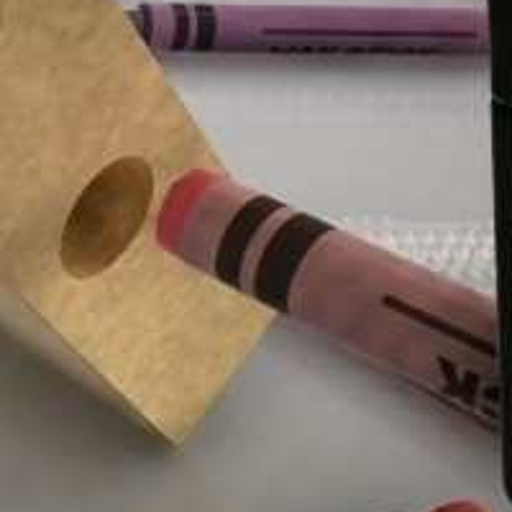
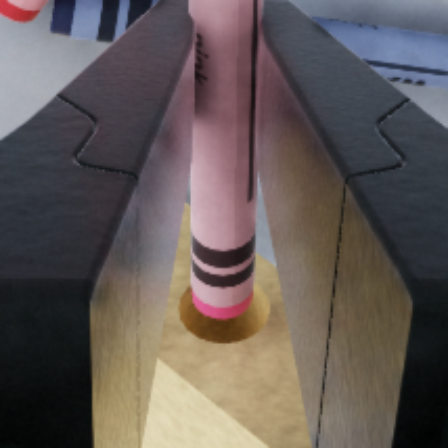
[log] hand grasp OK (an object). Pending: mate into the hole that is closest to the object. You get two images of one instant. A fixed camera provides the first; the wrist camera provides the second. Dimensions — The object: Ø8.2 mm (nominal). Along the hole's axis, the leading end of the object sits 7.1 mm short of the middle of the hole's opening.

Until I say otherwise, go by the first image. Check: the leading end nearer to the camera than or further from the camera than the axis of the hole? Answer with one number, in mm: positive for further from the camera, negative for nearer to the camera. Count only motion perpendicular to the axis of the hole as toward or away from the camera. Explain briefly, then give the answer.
The first image: leading end at [181, 208], hole at [107, 218]
The second image: leading end at [222, 297], hole at [224, 307]
Let g be the gap along the axis, d the offset away from the first image's camera, and s the offset downward in the first image
s ≈ -4.0 mm
In the first image it looks 5.0 mm out along the axis: 0.87 g + 0.5 d + 0.01 s = 5.0
In the second image it looks -0.2 mm across the axis (right is positive): -0.84 d + 0.54 s = -0.2
Solving: g = 7.1 mm, d = -2.3 mm
Answer: -2.3

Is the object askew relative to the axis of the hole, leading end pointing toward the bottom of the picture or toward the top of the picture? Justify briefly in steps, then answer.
Leading end at [181, 208]
20 mm back along its center line: [385, 307]
If it were straight, that would be at [380, 319]
The difference has a component of 13.3 px toward the top of the picture
At about 12.79 px/mm, that's 13.3 / 12.79 = 1.0 mm
Its back end leans asin(1.0 / 20) = 3° that way, so its leading end points toward the bottom of the picture
Answer: down

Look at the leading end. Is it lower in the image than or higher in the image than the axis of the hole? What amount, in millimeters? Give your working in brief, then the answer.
Leading end at [181, 208], hole at [107, 218]
Gap along the axis ≈ 7.1 mm
Pushed straight in, it lands at [119, 173]
Its miss has a component of 44.4 px toward the top of the picture
Scale that way ≈ 11.12 px/mm
Offset = 44.4 / 11.12 = 4.0 mm
Answer: higher, 4.0 mm

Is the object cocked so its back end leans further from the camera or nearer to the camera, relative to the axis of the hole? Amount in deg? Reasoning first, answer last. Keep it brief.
Leading end at [181, 208]
20 mm back along its center line: [385, 307]
If it were straight, that would be at [380, 319]
The difference has a component of 2.3 px nearer to the camera
At about 4.61 px/mm, that's 2.3 / 4.61 = 0.5 mm
Its back end leans asin(0.5 / 20) = 1° that way, so its leading end points further from the camera
Answer: nearer, 1°
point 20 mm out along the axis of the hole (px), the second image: [226, 201]
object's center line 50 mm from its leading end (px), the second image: [226, 4]
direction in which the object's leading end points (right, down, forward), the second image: [-0.05, 0.80, 0.60]
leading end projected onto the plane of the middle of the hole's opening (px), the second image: [221, 333]

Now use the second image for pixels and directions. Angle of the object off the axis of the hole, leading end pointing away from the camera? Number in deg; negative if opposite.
+3

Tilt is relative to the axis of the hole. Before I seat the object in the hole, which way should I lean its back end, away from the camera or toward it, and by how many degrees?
Away from the camera, by 3 degrees.

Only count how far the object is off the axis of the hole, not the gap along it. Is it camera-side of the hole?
Yes.

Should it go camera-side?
No.
